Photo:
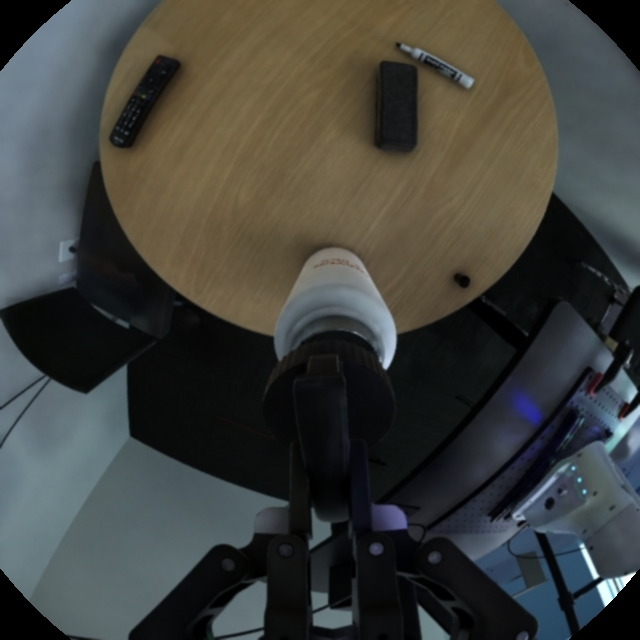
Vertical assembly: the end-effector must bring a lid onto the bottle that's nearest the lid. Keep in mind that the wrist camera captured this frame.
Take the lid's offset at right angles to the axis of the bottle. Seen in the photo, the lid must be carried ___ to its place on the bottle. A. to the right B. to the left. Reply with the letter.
A
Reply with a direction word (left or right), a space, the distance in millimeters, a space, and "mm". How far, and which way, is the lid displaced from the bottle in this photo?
left 3.9 mm
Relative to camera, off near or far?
Far
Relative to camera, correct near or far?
Near
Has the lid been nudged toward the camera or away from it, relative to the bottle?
Away from it
